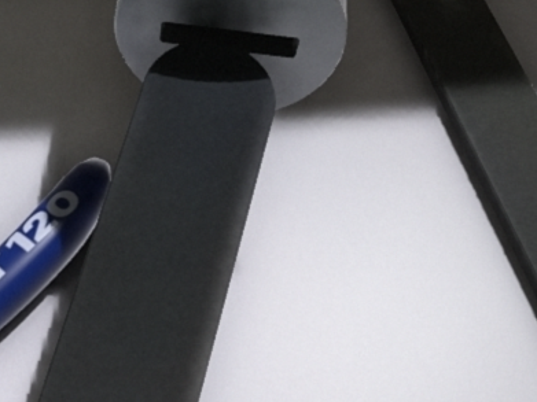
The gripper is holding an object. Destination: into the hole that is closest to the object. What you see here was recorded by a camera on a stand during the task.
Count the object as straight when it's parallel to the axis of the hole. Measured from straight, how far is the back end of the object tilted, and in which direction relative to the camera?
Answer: 9°, away from the camera

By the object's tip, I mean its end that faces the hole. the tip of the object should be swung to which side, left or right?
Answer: left

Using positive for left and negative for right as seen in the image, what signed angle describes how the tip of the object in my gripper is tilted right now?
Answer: -10°

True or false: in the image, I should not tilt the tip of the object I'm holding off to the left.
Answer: False

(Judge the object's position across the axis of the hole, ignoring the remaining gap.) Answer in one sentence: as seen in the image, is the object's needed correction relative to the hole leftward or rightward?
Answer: Its needed correction is rightward.

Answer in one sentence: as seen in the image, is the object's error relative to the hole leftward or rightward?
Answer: Its error is leftward.
